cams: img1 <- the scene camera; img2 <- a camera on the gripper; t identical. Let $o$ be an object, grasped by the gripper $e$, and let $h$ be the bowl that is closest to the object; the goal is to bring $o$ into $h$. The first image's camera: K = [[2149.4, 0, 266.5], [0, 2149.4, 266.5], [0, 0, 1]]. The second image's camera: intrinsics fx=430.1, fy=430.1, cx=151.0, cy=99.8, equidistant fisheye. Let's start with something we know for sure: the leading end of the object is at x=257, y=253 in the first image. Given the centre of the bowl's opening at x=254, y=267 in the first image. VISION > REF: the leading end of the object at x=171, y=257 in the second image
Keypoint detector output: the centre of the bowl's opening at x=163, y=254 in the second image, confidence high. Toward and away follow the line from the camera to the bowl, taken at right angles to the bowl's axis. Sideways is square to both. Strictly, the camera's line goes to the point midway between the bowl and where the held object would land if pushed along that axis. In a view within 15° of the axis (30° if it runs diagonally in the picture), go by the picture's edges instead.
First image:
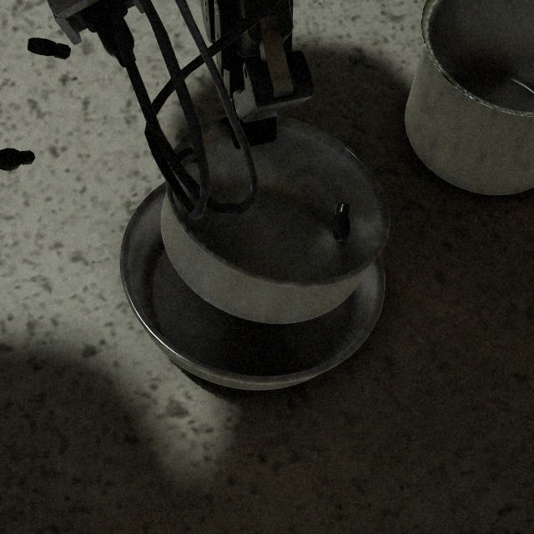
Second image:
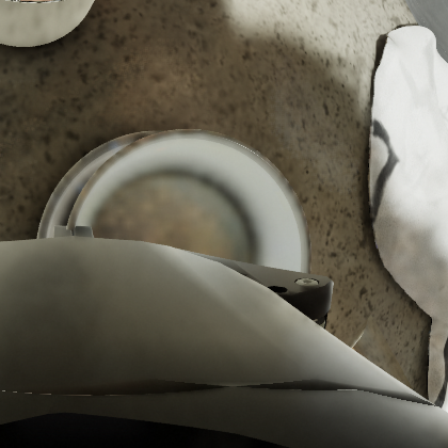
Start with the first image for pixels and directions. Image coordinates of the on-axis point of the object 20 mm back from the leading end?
x=267, y=226
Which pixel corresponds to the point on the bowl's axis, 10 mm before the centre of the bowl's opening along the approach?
x=256, y=256
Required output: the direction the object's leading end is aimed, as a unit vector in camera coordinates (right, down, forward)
[-0.25, 0.64, 0.72]
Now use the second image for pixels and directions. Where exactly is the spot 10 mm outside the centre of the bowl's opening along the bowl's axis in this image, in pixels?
x=170, y=256
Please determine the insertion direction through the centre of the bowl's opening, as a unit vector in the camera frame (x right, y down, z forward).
[-0.32, 0.20, 0.92]
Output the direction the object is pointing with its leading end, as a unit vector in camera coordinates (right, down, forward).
[-0.24, 0.34, 0.91]
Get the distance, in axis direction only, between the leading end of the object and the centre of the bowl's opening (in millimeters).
11.8
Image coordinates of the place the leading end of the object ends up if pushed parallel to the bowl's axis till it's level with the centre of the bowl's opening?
x=163, y=254
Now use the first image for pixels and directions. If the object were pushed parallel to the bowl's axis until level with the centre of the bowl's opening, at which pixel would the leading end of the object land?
x=253, y=266
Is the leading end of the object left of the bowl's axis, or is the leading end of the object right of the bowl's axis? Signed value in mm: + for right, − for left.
-0.2
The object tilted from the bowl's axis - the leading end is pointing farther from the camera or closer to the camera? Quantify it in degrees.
8 degrees closer
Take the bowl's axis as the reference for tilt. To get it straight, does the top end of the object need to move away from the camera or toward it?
Toward
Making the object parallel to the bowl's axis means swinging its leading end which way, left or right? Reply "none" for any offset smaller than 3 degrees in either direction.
right
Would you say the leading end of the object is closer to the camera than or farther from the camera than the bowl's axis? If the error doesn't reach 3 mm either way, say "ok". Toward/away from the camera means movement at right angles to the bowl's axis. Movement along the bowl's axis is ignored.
ok
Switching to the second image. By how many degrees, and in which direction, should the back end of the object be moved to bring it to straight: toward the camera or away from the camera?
8°, away from the camera
